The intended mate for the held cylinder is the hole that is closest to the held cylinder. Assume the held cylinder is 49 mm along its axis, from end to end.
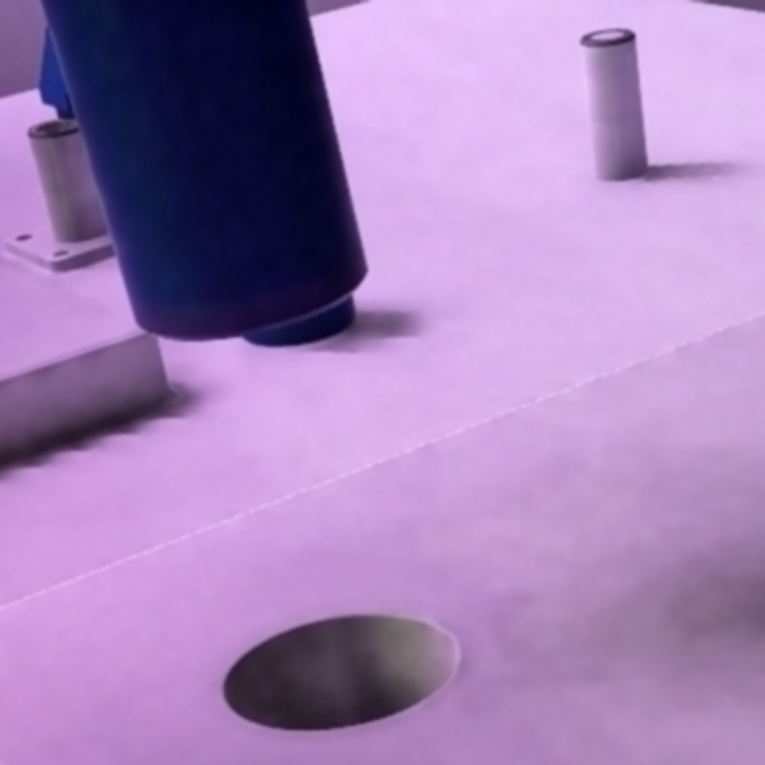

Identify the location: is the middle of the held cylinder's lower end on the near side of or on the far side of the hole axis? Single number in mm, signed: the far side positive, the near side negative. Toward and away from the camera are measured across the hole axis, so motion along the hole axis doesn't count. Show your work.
Lower end at (253, 299), hole at (341, 668)
Gap along the axis ≈ 26.4 mm
Pushed straight in, it lands at (324, 647)
Its miss has a component of 23.5 px to the far side
Scale that way ≈ 6.31 px/mm
Offset = 23.5 / 6.31 = 3.7 mm
Answer: 3.7
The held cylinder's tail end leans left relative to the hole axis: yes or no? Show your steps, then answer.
Lower end at (253, 299)
10 mm back along its center line: (214, 149)
If it were straight, that would be at (222, 148)
The difference has a component of 8.4 px left
At about 15.72 px/mm, that's 8.4 / 15.72 = 0.5 mm
Its tail end leans asin(0.5 / 10) = 3° that way, so its lower end points right
Answer: yes
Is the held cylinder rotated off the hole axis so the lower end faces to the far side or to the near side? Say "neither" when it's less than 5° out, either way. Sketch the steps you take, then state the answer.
Lower end at (253, 299)
10 mm back along its center line: (214, 149)
If it were straight, that would be at (222, 148)
The difference has a component of 0.6 px to the far side
At about 3.88 px/mm, that's 0.6 / 3.88 = 0.2 mm
Its tail end leans asin(0.2 / 10) = 1° that way, so its lower end points to the near side
Answer: neither
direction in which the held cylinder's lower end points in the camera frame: [0.17, 0.84, 0.52]
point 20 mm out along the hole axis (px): (289, 406)
